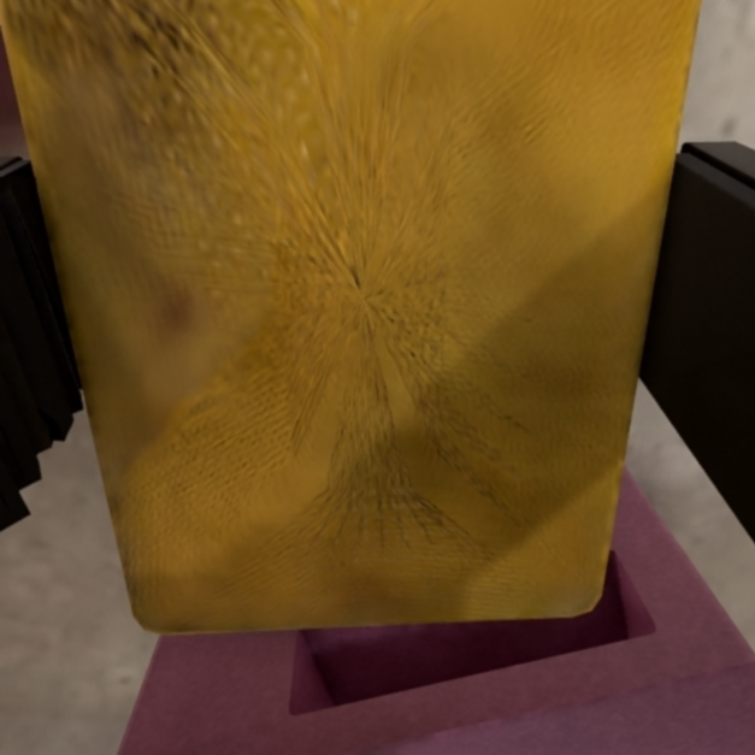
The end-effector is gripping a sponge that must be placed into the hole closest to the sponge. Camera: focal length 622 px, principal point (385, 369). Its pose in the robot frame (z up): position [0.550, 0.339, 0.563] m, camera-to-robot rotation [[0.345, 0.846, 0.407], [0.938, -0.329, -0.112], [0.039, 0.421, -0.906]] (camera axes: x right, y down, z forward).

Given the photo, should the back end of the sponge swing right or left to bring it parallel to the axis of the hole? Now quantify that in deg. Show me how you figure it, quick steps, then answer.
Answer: Leading end at (369, 580)
50 mm back along its center line: (362, 296)
If it were straight, that would be at (267, 313)
The difference has a component of 95.9 px right
At about 7.29 px/mm, that's 95.9 / 7.29 = 13.2 mm
Its back end leans asin(13.2 / 50) = 15° that way, so its leading end points left
Final answer: left, 15°
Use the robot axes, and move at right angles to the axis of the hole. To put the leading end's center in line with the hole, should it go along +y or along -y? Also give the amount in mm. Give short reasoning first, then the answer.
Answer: Move right ≈ 12.9 mm, along [0.08, 0.98, -0.17]
Move to the far side ≈ 10.7 mm, along [-0.01, -0.17, -0.99]
y: 12.9 × 0.98 + 10.7 × -0.17 = 10.8 mm
Final answer: +y, 10.8 mm
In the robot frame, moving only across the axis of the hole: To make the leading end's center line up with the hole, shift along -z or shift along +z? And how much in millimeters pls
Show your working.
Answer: Move right ≈ 12.9 mm, along [0.08, 0.98, -0.17]
Move to the far side ≈ 10.7 mm, along [-0.01, -0.17, -0.99]
z: 12.9 × -0.17 + 10.7 × -0.99 = -12.8 mm
Final answer: -z, 12.8 mm
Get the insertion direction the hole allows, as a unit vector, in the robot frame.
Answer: [1.00, -0.08, 0.00]
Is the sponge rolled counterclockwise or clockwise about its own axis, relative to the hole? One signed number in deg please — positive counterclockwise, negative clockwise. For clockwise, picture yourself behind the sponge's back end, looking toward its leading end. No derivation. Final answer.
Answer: 1
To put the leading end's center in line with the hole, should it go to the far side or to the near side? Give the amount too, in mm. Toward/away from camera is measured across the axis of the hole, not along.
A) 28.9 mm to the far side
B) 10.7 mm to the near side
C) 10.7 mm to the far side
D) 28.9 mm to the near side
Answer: C
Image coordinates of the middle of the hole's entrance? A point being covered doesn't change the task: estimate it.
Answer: (460, 628)
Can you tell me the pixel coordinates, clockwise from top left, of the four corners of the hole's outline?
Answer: (297, 624), (613, 548), (659, 632), (287, 717)
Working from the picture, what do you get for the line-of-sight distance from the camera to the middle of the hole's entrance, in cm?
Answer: 14.0 cm
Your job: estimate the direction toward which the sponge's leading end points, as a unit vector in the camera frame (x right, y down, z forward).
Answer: [0.01, 0.92, 0.40]
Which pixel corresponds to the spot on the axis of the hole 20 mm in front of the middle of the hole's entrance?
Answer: (437, 556)
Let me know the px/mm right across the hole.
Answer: 4.8
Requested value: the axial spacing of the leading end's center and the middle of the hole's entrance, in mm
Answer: 29.9 mm
